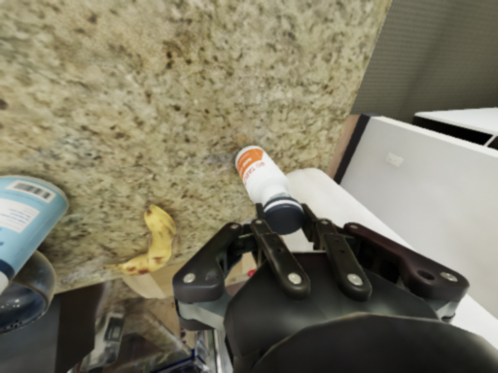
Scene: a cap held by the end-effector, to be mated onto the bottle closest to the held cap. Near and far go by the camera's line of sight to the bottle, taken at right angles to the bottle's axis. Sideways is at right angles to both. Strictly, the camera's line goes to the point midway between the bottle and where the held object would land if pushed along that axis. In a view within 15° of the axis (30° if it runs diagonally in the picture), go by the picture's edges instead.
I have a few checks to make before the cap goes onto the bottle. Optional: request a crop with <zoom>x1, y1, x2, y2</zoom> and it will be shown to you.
<zoom>230, 160, 330, 260</zoom>
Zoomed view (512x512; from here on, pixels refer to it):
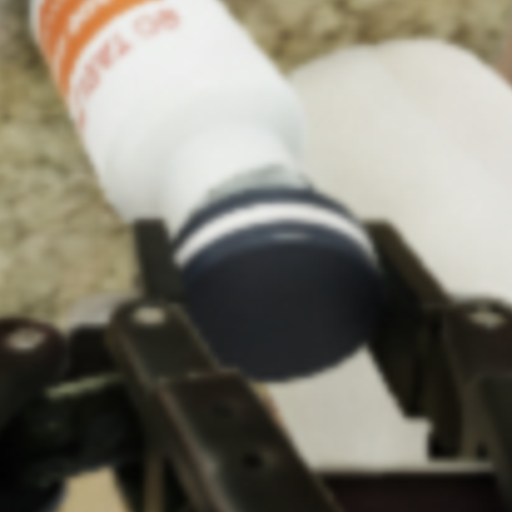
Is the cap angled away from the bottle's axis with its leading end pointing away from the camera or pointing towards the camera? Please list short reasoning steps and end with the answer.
Leading end at (265, 262)
10 mm back along its center line: (274, 300)
If it were straight, that would be at (288, 299)
The difference has a component of 5.0 px towards the camera
At about 3.08 px/mm, that's 5.0 / 3.08 = 1.6 mm
Its tail end leans asin(1.6 / 10) = 9° that way, so its leading end points away from the camera
Answer: Away
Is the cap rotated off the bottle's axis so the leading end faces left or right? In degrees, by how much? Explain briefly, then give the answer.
Leading end at (265, 262)
10 mm back along its center line: (274, 300)
If it were straight, that would be at (288, 299)
The difference has a component of 12.7 px left
At about 5.36 px/mm, that's 12.7 / 5.36 = 2.4 mm
Its tail end leans asin(2.4 / 10) = 14° that way, so its leading end points right
Answer: Right, 14°
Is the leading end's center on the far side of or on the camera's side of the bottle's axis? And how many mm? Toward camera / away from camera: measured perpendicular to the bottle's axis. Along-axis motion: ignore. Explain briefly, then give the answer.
Leading end at (265, 262), bottle at (249, 223)
Gap along the axis ≈ 15.6 mm
Pushed straight on, it lands at (233, 209)
Its miss has a component of 19.5 px towards the camera
Scale that way ≈ 3.04 px/mm
Offset = 19.5 / 3.04 = 6.4 mm
Answer: Camera's side, 6.4 mm
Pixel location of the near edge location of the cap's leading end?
(227, 193)
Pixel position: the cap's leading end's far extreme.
(299, 322)
